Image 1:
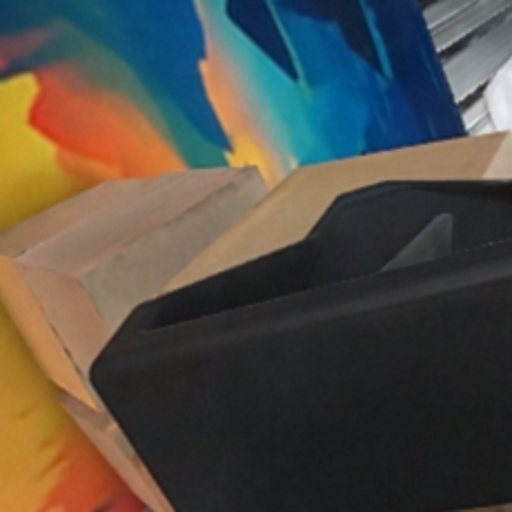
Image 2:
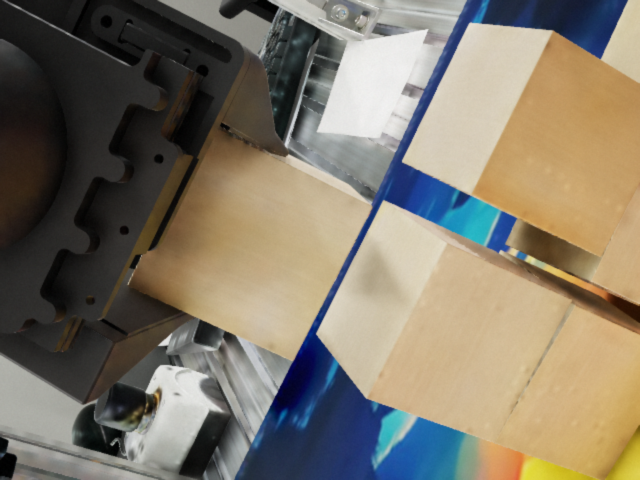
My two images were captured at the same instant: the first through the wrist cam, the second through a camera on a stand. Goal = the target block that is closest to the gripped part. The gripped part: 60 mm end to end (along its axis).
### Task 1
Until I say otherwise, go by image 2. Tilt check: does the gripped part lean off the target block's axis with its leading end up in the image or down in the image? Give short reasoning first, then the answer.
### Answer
Leading end at [323, 266]
50 mm back along its center line: [196, 205]
If it were straight, that would be at [198, 215]
The difference has a component of 8.5 px up in the image
At about 2.92 px/mm, that's 8.5 / 2.92 = 2.9 mm
Its back end leans asin(2.9 / 50) = 3° that way, so its leading end points down in the image
=> down
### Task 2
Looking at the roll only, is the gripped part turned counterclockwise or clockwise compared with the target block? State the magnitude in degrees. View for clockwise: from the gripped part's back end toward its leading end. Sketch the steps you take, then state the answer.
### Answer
Across its leading end, its midline runs from [287, 337] to [360, 194]
Matched to the target block, that would run from [287, 336] to [360, 195]
So it's rolled about 1° counterclockwise
=> 1 degree counterclockwise
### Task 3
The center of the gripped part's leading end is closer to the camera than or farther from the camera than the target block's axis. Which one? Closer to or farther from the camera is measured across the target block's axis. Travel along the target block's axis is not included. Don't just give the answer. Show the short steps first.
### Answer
Image 2: leading end at [323, 266], target block at [374, 292]
Image 1: leading end at [283, 320], target block at [227, 309]
Let g be the gap along the axis, d the offset away from image 2's camera, and s the offset downward in image 2
s ≈ -1.7 mm
In image 2 it looks 20.4 mm out along the axis: 0.88 g + 0.47 d = 20.4
In image 1 it looks -0.6 mm across the axis (down is positive): -0.86 d - 0.52 s = -0.6
Solving: g = 22.3 mm, d = 1.7 mm
=> farther
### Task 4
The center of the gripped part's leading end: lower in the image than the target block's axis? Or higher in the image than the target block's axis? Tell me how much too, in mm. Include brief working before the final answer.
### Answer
Leading end at [323, 266], target block at [374, 292]
Gap along the axis ≈ 22.2 mm
Pushed straight on, it lands at [374, 287]
Its miss has a component of 4.5 px up in the image
Scale that way ≈ 2.72 px/mm
Offset = 4.5 / 2.72 = 1.7 mm
=> 1.7 mm higher
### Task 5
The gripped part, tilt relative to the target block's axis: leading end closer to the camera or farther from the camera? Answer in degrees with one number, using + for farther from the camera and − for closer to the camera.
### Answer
-14
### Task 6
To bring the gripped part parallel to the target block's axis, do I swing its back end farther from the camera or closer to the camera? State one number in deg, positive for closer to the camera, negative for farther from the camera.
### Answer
14
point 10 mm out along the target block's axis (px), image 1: [247, 314]
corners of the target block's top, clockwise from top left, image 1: [76, 278], [257, 162], [336, 332], [193, 471]
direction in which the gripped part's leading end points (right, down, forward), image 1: [-0.82, 0.13, 0.56]
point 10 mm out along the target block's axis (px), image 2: [352, 283]
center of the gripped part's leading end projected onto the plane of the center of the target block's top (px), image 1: [234, 309]
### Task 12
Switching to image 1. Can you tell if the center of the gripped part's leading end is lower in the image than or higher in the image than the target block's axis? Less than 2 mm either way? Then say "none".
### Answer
none
